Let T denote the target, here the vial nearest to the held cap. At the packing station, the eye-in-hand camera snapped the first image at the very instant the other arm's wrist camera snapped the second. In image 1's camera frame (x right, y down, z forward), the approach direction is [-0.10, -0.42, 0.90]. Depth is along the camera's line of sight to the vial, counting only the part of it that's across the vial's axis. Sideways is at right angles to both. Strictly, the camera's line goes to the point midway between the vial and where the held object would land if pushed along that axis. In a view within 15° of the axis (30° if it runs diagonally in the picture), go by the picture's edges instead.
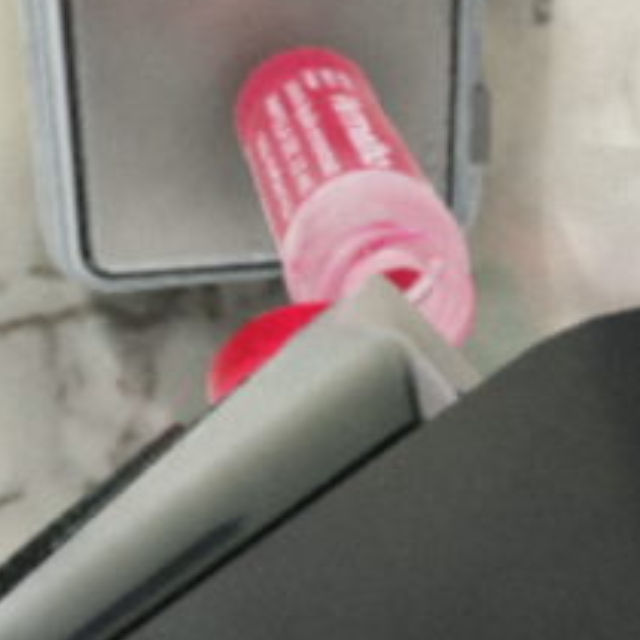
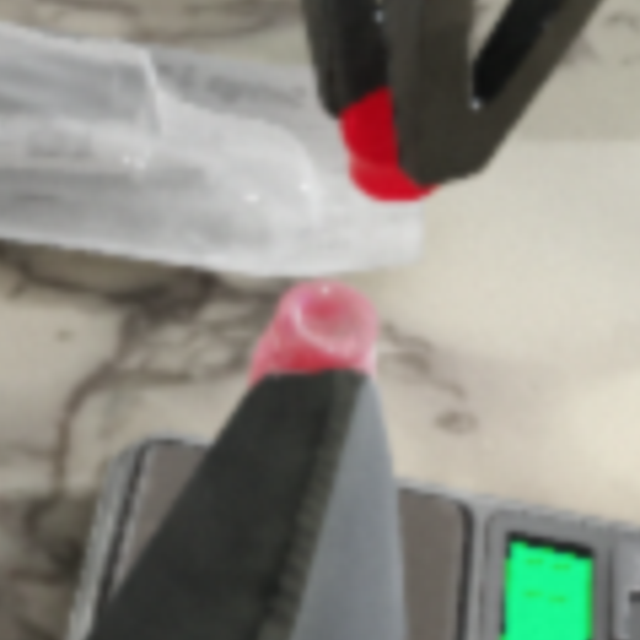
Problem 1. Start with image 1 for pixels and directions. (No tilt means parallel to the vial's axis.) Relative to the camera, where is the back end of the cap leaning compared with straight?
Away from the camera

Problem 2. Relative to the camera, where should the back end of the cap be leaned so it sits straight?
Toward the camera

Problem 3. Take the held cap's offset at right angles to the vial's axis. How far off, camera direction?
9 mm too close to the camera.
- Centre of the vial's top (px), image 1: (398, 314)
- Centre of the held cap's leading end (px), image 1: (302, 373)
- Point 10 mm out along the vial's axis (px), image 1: (421, 363)
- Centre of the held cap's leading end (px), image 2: (400, 167)
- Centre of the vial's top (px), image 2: (329, 314)
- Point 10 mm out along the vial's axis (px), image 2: (343, 263)
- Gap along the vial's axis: 19 mm
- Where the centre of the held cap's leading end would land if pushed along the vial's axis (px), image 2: (371, 265)
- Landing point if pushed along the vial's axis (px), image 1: (271, 275)

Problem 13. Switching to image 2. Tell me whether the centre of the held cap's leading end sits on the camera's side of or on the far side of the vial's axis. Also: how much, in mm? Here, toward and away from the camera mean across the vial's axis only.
13 mm to the far side
